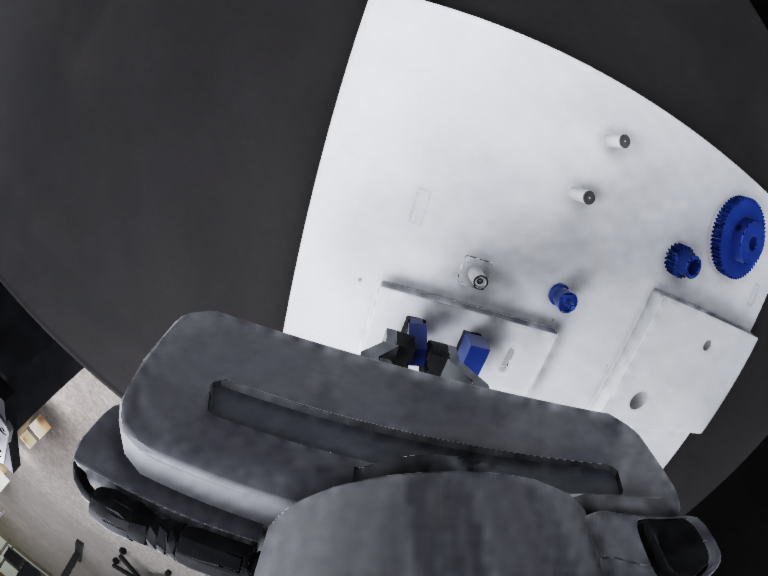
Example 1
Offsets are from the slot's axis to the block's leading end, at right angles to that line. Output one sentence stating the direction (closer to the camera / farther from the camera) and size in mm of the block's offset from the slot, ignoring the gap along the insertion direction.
The block is 5 mm closer to the camera.
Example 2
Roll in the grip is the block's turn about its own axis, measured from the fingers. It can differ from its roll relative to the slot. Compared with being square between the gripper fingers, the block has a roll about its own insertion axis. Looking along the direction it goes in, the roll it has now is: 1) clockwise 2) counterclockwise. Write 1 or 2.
2
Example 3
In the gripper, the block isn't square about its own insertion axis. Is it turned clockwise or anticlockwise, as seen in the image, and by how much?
anticlockwise, 13°
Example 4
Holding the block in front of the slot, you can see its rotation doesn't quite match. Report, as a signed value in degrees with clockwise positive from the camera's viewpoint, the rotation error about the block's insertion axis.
-12 degrees
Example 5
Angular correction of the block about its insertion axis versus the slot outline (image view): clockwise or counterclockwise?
clockwise
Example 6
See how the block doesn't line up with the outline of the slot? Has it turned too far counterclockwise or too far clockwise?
counterclockwise
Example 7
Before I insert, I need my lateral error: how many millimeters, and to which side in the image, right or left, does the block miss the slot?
3 mm, right
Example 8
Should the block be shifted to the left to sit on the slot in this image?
Yes
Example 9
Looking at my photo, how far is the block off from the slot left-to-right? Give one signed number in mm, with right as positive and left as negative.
+3 mm
